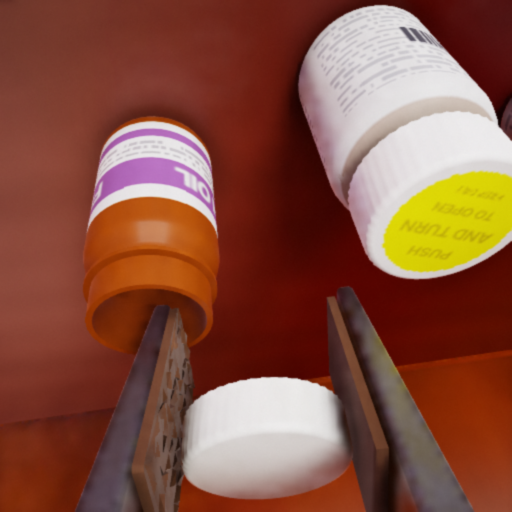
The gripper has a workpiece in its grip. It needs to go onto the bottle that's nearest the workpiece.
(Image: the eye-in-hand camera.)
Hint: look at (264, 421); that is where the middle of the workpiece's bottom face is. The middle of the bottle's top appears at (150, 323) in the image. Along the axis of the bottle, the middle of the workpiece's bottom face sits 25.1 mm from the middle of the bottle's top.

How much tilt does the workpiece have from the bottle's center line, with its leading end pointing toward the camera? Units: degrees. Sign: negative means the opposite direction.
-4
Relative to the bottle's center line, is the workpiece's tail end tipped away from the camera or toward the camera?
toward
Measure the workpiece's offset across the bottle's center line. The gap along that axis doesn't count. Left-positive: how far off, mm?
-25.8 mm
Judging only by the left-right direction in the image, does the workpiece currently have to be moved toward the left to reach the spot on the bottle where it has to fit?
Yes
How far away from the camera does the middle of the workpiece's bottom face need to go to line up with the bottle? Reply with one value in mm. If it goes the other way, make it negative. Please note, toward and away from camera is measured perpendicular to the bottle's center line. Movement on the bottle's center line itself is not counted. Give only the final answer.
-5.7
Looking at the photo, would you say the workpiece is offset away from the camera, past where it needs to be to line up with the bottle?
Yes
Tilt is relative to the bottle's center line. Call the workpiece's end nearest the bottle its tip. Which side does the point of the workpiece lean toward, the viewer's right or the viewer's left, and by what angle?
The viewer's right, 4°
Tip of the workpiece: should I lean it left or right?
Left.
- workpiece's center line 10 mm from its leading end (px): (267, 465)
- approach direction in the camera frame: [-0.12, -0.74, 0.67]
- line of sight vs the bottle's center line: 56°
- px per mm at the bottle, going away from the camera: 2.3
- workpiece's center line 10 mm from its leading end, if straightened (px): (270, 466)
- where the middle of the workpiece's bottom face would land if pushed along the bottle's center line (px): (251, 328)
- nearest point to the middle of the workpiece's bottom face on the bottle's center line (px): (146, 421)
